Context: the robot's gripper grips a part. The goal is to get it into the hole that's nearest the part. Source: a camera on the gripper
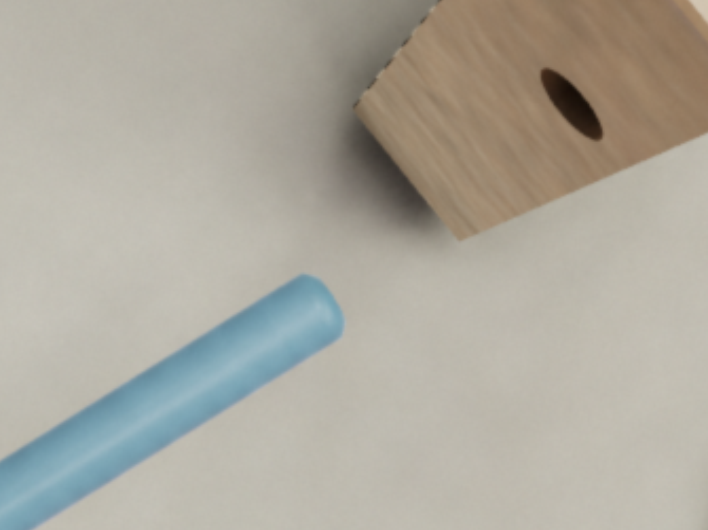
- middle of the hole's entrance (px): (571, 104)
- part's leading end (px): (330, 299)
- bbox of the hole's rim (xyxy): [540, 68, 603, 141]
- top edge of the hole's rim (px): (541, 69)
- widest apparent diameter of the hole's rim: 92 px
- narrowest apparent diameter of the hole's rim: 28 px
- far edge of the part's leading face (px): (326, 302)
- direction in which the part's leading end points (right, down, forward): [0.85, -0.52, 0.09]
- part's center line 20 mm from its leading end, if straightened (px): (147, 446)
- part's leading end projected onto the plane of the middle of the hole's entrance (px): (591, 91)
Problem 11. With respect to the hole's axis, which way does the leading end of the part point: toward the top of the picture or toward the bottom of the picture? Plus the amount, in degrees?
6.7 degrees down
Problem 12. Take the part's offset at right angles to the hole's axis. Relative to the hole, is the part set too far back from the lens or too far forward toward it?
Too far forward toward the lens, 6.8 mm.
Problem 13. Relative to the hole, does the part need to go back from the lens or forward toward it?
Back from the lens, 6.8 mm.
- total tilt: 6.7 degrees
